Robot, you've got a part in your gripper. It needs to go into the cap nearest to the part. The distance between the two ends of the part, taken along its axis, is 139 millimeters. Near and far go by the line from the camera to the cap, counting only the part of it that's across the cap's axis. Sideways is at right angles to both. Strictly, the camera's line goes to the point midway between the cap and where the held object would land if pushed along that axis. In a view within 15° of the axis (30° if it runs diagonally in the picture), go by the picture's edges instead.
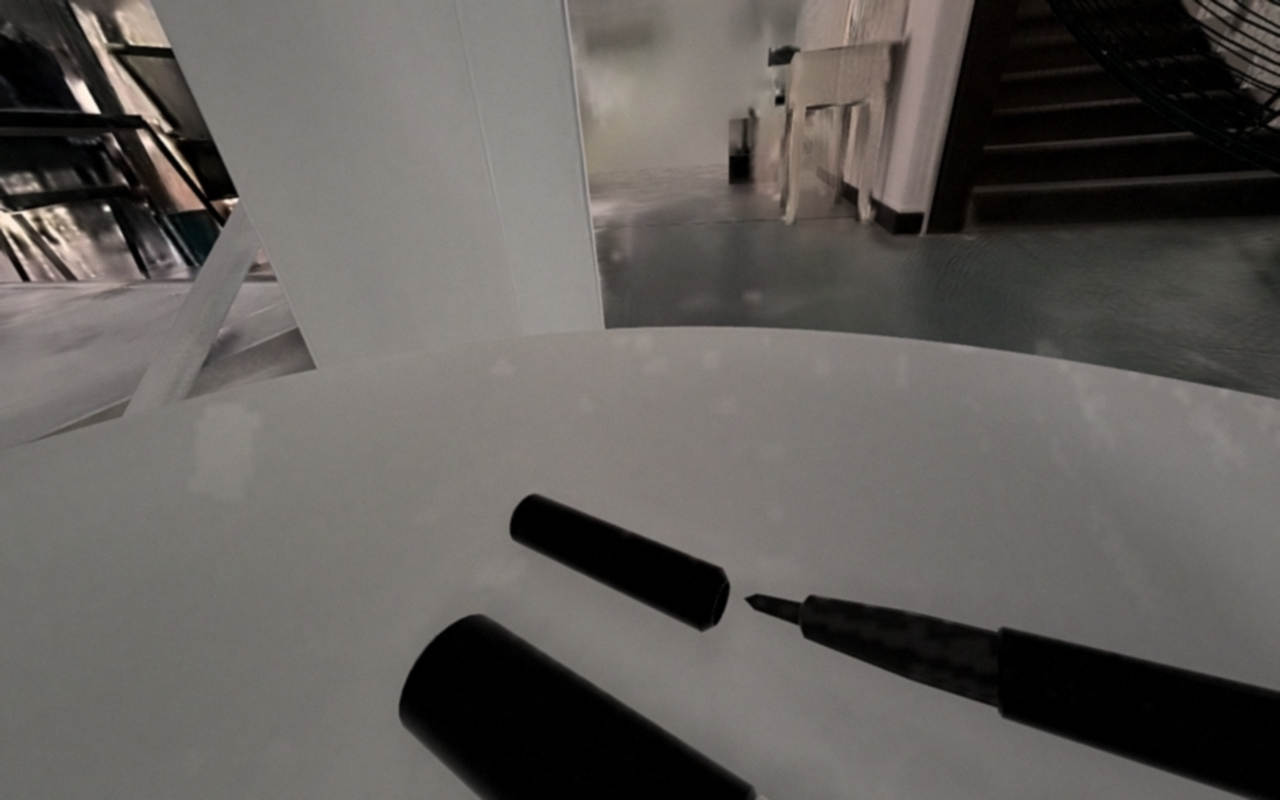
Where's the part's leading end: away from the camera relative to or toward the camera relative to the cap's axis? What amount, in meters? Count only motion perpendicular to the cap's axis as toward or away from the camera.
0.000 m
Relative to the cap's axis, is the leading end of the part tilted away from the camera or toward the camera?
away
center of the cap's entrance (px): (721, 603)
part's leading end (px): (743, 598)
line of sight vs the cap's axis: 76°
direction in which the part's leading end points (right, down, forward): [-0.79, 0.00, 0.61]
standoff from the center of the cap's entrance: 0.003 m
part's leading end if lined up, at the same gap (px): (739, 611)
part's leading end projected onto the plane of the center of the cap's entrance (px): (726, 590)
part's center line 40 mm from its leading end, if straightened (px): (1079, 741)
